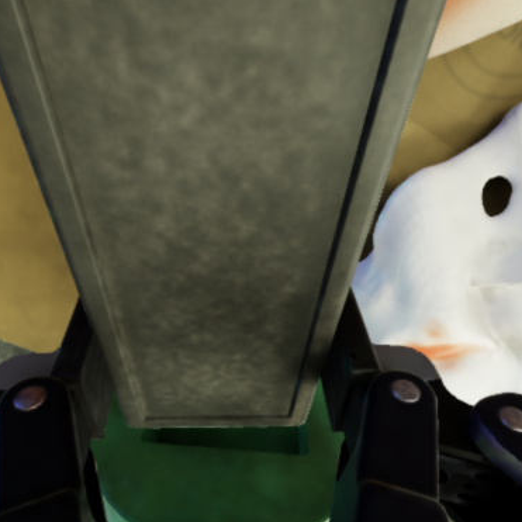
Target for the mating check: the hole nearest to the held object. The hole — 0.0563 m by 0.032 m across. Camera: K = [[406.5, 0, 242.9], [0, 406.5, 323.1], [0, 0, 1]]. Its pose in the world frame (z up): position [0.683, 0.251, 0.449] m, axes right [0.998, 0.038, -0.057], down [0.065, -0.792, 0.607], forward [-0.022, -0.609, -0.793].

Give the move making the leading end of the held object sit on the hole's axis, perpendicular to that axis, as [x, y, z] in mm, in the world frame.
[3.3, 0.0, -7.2]
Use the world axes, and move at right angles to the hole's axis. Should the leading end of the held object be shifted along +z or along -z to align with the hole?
-z
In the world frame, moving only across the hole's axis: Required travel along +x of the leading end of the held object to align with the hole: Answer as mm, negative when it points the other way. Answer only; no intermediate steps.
+3
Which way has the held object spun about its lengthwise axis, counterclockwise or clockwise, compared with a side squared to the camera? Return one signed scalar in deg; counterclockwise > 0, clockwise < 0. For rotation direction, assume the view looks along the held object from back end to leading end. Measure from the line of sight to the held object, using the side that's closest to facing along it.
-0.9
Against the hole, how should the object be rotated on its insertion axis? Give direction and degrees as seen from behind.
Clockwise 6.5°
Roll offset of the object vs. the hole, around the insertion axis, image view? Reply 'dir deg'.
ccw 6.5
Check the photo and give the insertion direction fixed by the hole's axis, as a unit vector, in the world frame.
[0.00, -1.00, 0.00]
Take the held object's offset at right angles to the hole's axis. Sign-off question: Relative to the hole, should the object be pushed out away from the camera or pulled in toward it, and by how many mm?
Out away from the camera, 7 mm
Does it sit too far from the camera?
No.
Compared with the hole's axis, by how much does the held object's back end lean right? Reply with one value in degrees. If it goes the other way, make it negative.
0.0
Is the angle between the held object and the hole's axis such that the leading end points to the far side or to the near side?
far side
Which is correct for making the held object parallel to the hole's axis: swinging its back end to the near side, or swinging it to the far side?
far side
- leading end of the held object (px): (217, 388)
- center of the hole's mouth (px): (228, 411)
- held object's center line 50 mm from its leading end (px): (215, 270)
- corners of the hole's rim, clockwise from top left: (161, 373), (304, 384), (309, 455), (139, 441)
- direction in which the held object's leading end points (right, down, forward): [-0.04, 0.65, 0.75]
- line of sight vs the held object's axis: 31.8°
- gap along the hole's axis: 19 mm
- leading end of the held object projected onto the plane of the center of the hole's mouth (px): (217, 426)
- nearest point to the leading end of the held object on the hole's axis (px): (229, 373)
